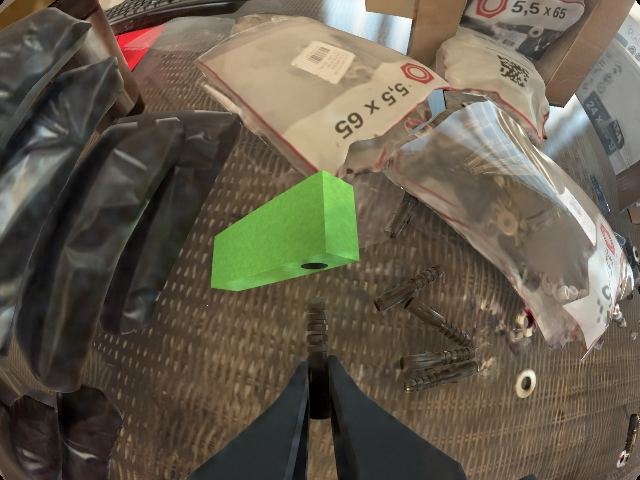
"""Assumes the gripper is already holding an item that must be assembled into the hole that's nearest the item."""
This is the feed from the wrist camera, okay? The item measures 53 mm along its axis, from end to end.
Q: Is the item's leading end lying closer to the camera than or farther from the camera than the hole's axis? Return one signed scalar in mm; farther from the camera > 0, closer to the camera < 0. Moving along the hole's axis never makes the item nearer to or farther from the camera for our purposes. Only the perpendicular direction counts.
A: 8.9

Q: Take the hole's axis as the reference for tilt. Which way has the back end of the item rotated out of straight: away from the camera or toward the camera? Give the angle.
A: Toward the camera, 3°
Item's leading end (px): (315, 298)
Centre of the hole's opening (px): (314, 266)
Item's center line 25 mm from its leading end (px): (317, 354)
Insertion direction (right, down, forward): [-0.03, -0.94, 0.33]
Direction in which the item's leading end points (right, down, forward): [-0.04, -0.92, 0.39]
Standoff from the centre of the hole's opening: 12.4 mm
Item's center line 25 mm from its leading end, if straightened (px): (317, 354)
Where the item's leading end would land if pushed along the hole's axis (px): (315, 270)
